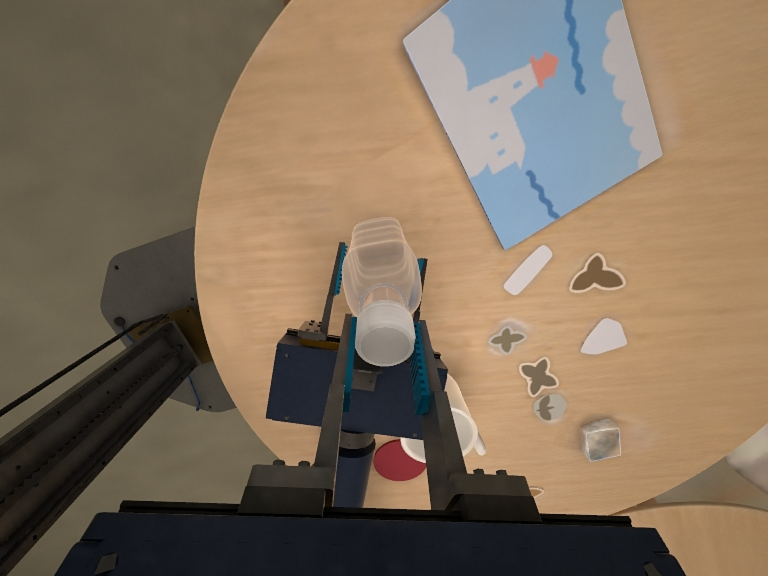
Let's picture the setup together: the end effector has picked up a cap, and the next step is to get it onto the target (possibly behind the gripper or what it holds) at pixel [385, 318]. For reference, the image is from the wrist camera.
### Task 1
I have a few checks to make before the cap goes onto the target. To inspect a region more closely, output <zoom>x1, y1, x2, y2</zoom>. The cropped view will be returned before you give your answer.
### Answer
<zoom>340, 270, 440, 370</zoom>
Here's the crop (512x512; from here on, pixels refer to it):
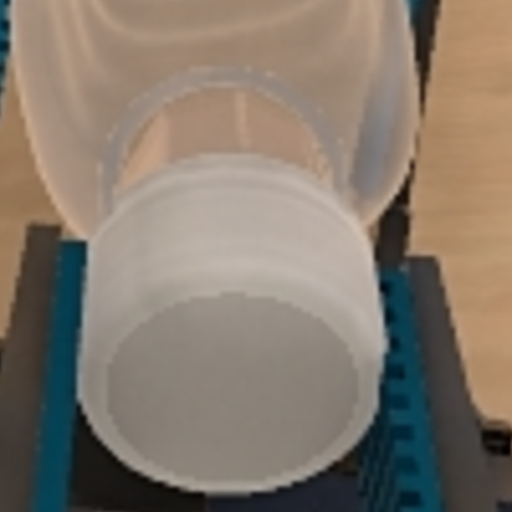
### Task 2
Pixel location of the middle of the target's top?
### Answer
[230, 247]
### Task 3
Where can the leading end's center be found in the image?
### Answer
[227, 260]
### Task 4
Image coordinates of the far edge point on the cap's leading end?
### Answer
[234, 364]
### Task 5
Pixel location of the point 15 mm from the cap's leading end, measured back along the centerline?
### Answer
[230, 348]
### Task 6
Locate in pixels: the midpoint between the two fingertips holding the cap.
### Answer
[225, 301]
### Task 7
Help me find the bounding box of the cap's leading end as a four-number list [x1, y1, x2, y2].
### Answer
[88, 145, 365, 364]
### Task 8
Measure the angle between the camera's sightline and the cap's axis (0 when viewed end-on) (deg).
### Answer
38
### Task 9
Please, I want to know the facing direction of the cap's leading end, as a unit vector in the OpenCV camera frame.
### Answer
[-0.02, -0.53, 0.85]
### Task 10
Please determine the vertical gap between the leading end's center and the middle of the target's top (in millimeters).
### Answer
10
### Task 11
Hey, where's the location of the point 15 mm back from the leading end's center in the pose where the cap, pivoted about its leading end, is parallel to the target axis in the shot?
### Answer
[231, 324]
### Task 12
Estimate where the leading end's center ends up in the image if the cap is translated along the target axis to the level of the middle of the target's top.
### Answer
[225, 222]
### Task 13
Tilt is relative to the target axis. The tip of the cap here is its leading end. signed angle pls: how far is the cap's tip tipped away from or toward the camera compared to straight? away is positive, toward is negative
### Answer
-11°
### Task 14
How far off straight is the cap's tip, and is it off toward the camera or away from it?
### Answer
11°, toward the camera
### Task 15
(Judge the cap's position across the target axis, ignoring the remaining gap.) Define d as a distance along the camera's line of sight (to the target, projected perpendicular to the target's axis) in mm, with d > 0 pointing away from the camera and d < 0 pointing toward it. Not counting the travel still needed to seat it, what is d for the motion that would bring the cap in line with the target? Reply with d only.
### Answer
3
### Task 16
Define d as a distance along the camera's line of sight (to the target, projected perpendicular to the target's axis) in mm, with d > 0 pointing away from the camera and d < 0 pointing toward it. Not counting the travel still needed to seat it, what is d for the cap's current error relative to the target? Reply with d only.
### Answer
-3
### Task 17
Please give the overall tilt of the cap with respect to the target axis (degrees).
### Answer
11
